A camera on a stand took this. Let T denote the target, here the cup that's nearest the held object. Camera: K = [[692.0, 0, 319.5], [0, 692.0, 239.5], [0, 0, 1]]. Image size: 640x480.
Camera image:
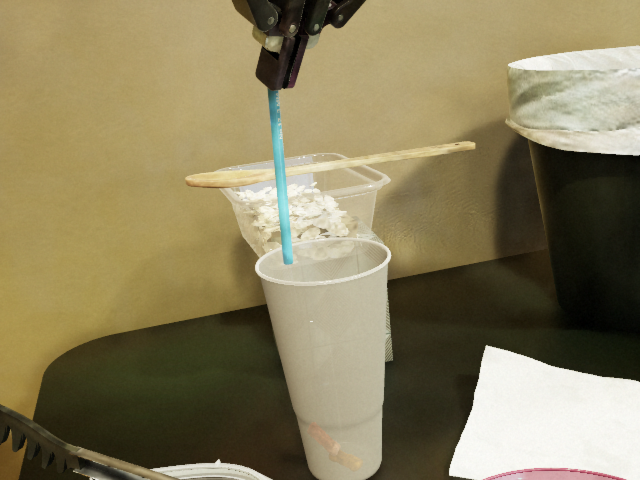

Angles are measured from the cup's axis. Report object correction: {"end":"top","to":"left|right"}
{"end":"top","to":"left"}
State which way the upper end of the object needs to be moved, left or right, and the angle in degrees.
Left, 2 degrees
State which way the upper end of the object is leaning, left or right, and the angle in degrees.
Right, 2 degrees
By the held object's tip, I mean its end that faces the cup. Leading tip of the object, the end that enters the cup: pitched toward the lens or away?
Toward the lens
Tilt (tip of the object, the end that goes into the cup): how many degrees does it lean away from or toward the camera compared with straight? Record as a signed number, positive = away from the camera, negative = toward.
-2°
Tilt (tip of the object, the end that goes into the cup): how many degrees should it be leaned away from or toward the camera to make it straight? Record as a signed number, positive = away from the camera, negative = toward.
2°
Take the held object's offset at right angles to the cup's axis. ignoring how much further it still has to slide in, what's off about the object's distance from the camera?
it's too close
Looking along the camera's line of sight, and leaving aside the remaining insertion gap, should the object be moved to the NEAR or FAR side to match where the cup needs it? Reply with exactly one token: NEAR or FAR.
FAR
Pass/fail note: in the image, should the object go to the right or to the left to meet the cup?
To the right
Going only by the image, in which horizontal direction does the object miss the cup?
Leftward
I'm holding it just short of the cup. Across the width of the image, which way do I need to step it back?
To the right.
